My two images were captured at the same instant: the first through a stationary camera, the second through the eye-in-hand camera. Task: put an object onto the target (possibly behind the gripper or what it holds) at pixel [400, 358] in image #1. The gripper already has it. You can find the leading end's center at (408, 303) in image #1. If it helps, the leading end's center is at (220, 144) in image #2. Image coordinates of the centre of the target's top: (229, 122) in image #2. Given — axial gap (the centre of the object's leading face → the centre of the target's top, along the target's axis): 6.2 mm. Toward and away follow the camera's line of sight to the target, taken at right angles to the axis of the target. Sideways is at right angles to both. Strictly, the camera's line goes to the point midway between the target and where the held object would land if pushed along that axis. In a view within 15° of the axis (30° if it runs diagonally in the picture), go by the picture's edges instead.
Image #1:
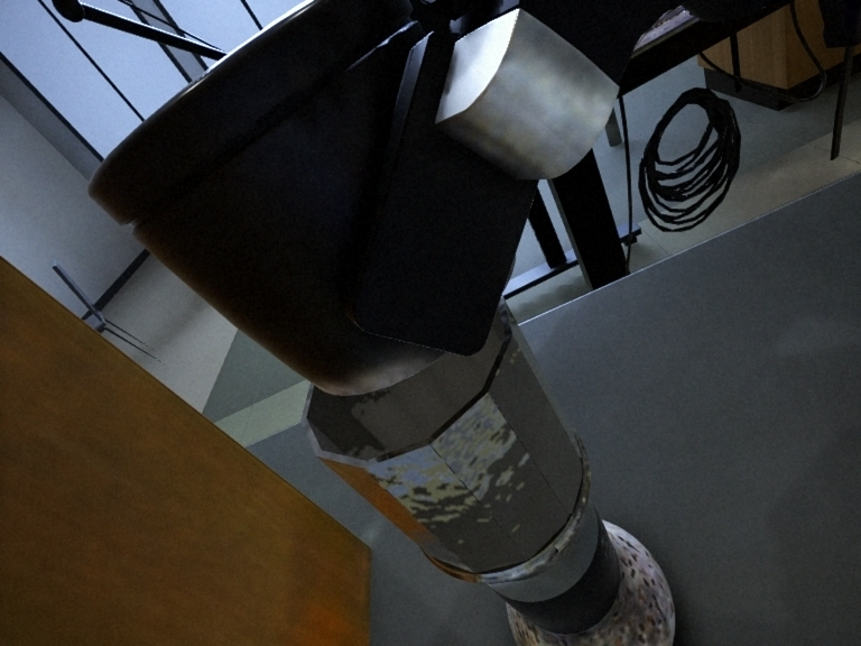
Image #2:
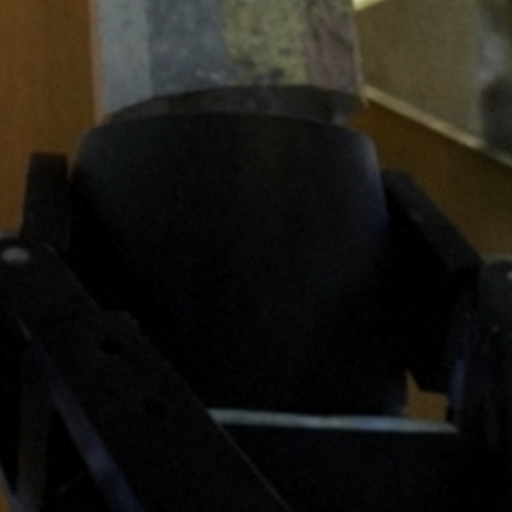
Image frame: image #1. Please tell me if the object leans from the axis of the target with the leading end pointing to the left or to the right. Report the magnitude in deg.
2° right

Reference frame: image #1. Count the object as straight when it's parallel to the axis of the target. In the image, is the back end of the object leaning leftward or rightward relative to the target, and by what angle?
Leftward, 2°

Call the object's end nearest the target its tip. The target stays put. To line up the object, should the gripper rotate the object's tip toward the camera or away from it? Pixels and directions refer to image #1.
Rotate the tip 5° away from the camera.

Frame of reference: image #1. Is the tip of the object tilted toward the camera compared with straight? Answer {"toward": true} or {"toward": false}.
{"toward": true}
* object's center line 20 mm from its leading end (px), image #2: (220, 258)
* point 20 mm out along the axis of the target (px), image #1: (346, 288)
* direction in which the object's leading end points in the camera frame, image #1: [0.53, 0.70, 0.49]

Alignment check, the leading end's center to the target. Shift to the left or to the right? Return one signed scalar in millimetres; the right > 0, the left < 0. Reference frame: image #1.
-8.3

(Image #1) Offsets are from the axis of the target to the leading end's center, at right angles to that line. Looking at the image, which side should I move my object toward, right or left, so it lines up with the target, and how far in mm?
Left, 8.3 mm
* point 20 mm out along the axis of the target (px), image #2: (239, 227)
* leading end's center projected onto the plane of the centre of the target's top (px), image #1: (422, 323)
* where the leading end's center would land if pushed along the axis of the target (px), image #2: (217, 110)
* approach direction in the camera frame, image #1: [0.46, 0.69, 0.56]

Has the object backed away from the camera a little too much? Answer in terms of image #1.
Yes

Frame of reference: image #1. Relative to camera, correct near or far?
Near
